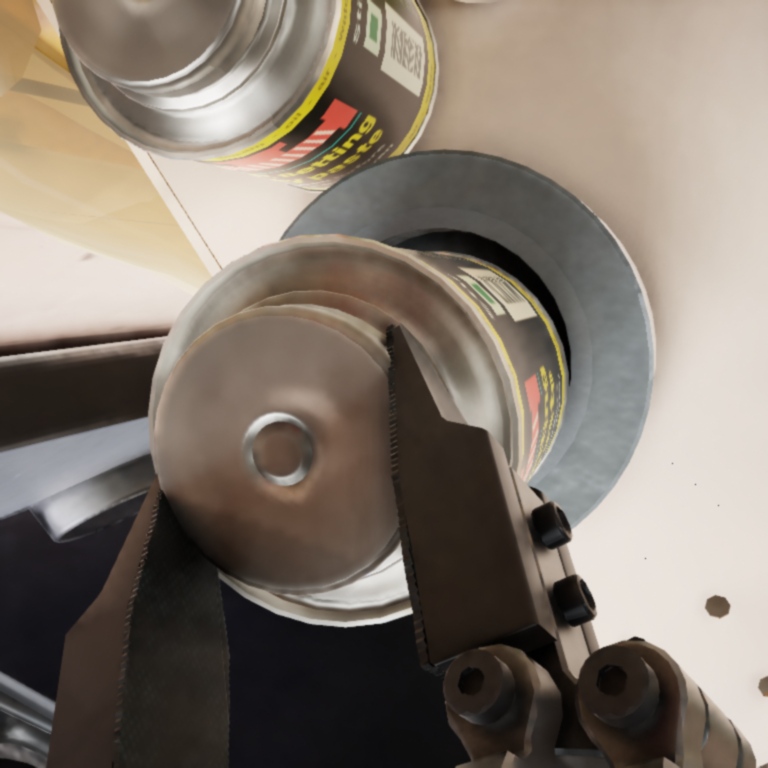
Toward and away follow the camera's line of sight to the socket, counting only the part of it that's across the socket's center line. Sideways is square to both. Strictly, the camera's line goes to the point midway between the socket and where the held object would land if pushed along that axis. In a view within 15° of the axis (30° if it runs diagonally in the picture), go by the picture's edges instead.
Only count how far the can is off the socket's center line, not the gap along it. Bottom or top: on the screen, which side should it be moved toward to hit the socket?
top
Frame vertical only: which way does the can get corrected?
Toward the top
